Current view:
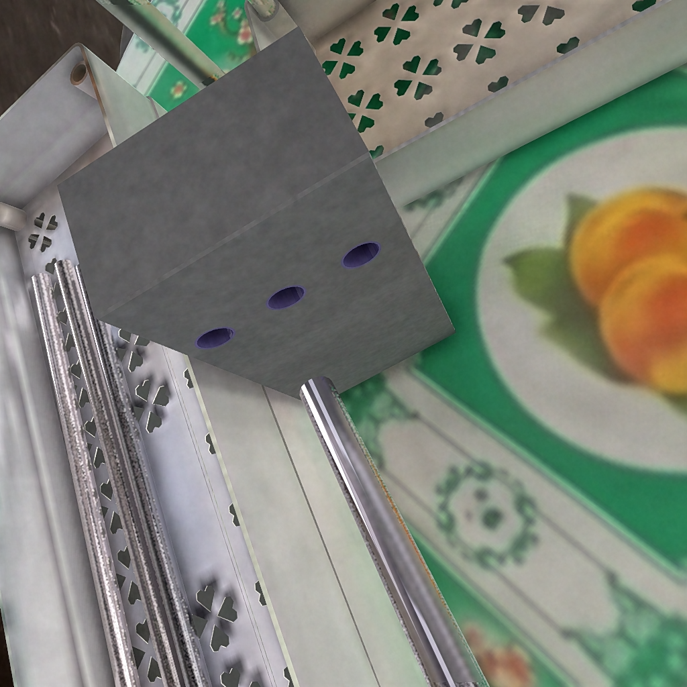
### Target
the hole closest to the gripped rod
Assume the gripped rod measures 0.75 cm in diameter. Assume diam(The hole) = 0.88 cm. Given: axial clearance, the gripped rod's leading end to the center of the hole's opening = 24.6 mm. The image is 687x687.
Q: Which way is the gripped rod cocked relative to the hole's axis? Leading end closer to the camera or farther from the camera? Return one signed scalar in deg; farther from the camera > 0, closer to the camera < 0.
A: +25

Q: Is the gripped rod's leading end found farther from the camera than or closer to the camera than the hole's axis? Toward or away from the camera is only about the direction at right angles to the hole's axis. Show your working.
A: Leading end at x=316, y=389, hole at x=286, y=297
Gap along the axis ≈ 24.6 mm
Pushed straight in, it lands at x=276, y=294
Its miss has a component of 6.8 px closer to the camera
Scale that way ≈ 2.03 px/mm
Offset = 6.8 / 2.03 = 3.3 mm
=> Closer
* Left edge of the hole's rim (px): x=268, y=305
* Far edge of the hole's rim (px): x=289, y=305
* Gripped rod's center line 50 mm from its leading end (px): x=423, y=613
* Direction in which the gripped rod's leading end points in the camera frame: [-0.35, -0.61, 0.71]
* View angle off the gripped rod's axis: 48°
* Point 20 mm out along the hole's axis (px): x=318, y=372
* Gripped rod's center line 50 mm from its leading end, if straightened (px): x=420, y=632
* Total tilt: 25°
